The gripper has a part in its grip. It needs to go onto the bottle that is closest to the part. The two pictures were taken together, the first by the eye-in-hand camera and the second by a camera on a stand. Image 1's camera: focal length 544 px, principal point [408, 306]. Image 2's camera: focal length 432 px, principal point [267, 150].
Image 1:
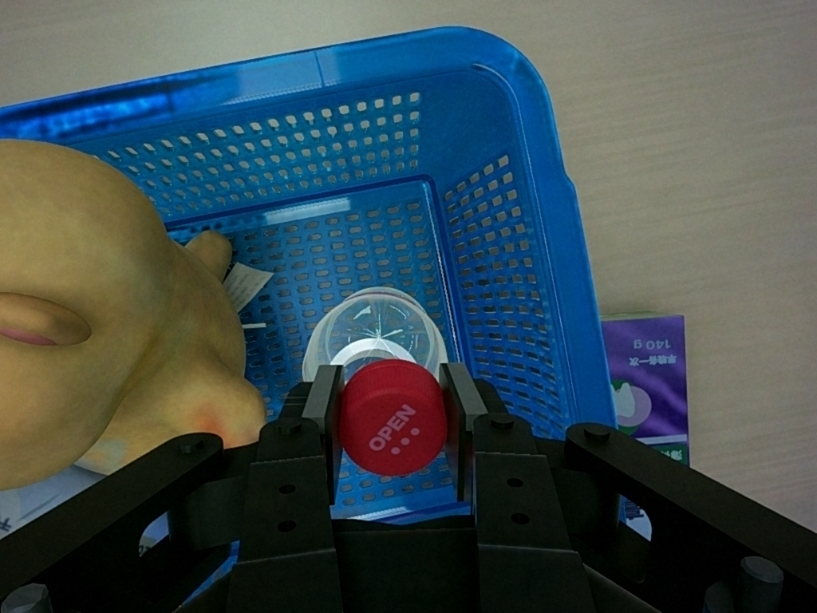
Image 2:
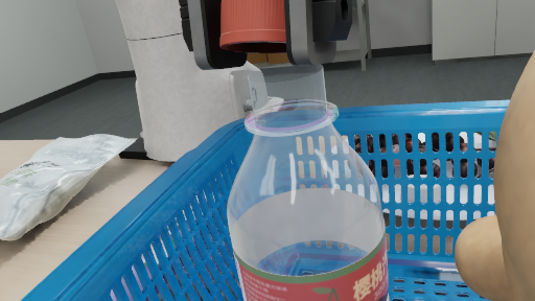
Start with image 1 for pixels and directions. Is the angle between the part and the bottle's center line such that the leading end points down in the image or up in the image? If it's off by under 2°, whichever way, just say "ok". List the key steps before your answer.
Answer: Leading end at [392, 403]
10 mm back along its center line: [393, 424]
If it were straight, that would be at [392, 412]
The difference has a component of 12.5 px down in the image
At about 3.72 px/mm, that's 12.5 / 3.72 = 3.4 mm
Its rear end leans asin(3.4 / 10) = 20° that way, so its leading end points up in the image
Answer: up
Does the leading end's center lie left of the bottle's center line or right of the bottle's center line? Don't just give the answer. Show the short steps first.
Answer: Leading end at [392, 403], bottle at [373, 387]
Gap along the axis ≈ 22.7 mm
Pushed straight on, it lands at [392, 387]
Its miss has a component of 18.5 px right
Scale that way ≈ 3.09 px/mm
Offset = 18.5 / 3.09 = 6.0 mm
Answer: right
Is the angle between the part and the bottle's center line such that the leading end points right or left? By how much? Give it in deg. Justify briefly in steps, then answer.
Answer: Leading end at [392, 403]
10 mm back along its center line: [393, 424]
If it were straight, that would be at [392, 412]
The difference has a component of 0.6 px right
At about 3.77 px/mm, that's 0.6 / 3.77 = 0.2 mm
Its rear end leans asin(0.2 / 10) = 1° that way, so its leading end points left
Answer: 1° left
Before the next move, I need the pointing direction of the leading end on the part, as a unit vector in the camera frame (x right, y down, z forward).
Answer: [-0.05, -0.39, 0.92]
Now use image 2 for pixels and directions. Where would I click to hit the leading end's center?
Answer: [264, 48]
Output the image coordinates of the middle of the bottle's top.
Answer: [290, 114]
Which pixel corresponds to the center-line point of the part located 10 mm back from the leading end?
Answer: [265, 16]
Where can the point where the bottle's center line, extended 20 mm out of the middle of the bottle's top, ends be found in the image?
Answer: [282, 55]
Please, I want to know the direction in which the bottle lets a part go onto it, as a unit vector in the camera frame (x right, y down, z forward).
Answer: [0.15, 0.91, 0.39]
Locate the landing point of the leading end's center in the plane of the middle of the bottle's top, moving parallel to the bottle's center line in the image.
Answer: [275, 113]
